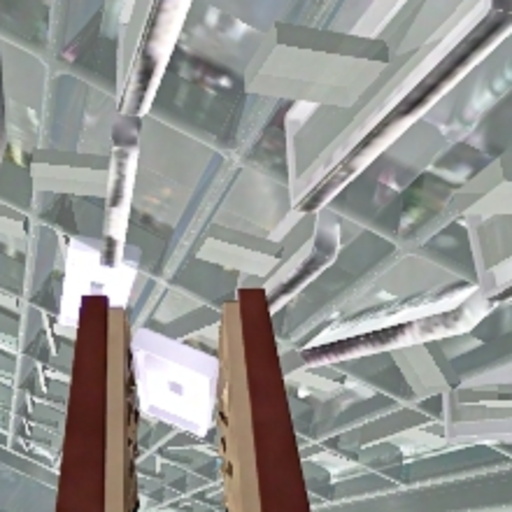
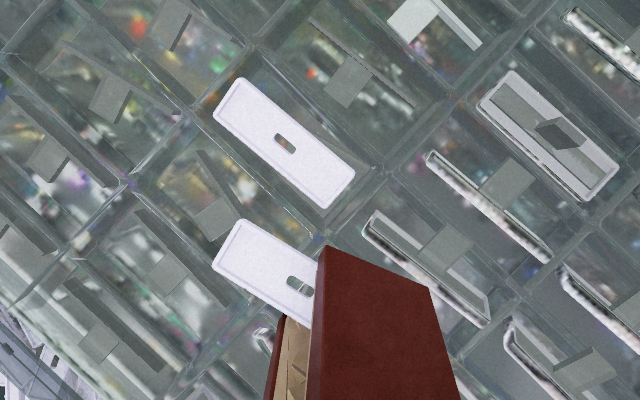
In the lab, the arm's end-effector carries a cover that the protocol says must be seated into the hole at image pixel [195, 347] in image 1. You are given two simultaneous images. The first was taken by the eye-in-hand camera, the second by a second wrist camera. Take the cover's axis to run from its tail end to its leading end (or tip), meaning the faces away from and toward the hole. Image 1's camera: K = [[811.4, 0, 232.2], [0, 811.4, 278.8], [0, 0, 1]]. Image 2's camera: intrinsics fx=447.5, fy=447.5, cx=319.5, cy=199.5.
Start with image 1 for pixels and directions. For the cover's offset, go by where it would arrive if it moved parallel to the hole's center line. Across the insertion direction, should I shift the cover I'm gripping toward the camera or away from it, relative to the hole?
I should shift it away from the camera.
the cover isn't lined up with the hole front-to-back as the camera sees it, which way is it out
forward, toward the camera
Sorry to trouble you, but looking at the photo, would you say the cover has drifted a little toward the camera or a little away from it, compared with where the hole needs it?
toward
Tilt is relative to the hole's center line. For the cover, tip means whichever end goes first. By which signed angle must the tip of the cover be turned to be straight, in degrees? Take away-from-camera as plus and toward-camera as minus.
+2°
